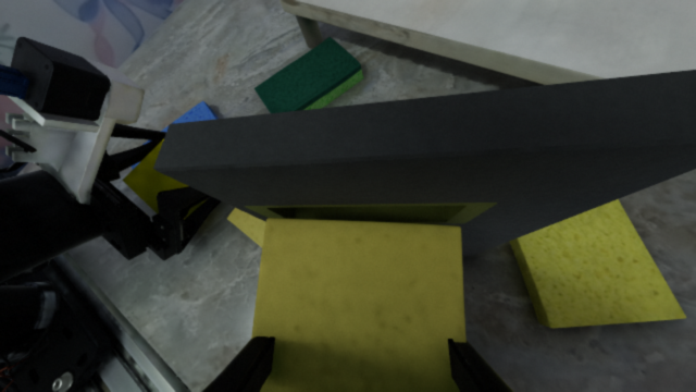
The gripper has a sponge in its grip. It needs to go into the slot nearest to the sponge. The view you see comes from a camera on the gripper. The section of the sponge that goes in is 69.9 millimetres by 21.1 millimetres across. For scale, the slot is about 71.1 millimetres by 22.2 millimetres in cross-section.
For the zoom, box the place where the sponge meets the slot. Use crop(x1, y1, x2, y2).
crop(160, 32, 520, 392)
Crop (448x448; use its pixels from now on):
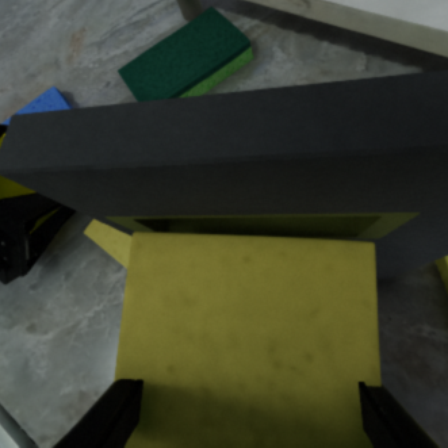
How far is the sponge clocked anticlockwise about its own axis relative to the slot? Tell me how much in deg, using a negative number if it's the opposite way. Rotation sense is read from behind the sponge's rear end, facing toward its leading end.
-10
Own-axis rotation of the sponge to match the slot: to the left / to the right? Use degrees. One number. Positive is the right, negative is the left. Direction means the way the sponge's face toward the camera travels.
-10
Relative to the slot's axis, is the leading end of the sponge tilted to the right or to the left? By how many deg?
0 degrees
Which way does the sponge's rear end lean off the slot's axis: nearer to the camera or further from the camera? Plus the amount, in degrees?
4 degrees further
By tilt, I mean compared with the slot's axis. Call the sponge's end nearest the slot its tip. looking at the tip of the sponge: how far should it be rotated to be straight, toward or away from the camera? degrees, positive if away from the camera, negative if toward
+4°
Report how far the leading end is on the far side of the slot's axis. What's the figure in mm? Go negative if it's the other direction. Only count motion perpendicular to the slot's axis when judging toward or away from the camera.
+2.7
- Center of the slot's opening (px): (251, 228)
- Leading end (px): (250, 240)
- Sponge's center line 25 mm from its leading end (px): (248, 323)
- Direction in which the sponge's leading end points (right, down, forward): [0.04, -0.96, 0.27]
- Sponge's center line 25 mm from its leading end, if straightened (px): (247, 324)
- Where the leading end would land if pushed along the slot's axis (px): (251, 230)
